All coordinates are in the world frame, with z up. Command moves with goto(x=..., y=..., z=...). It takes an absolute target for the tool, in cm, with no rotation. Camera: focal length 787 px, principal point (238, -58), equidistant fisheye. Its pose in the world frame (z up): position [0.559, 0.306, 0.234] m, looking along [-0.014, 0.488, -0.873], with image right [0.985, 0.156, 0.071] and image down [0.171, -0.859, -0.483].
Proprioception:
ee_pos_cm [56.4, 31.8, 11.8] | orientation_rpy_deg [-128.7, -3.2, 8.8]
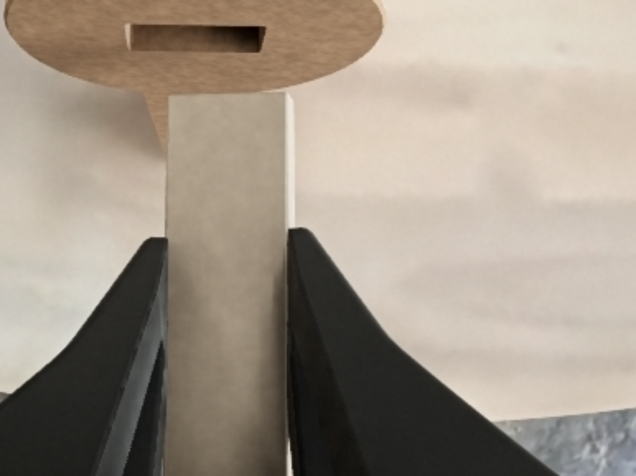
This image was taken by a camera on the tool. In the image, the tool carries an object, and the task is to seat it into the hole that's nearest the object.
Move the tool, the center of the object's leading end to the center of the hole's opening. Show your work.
Now at [56.4, 31.8, 11.8]
Move by [-0.7, 0.8, 0.2]
x: 56.4 - 0.7 = 55.7
y: 31.8 + 0.8 = 32.6
z: 11.8 + 0.2 = 12.0
=> goto(x=55.7, y=32.6, z=12.0)

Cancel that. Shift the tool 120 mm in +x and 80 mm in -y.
goto(x=68.4, y=23.8, z=11.8)
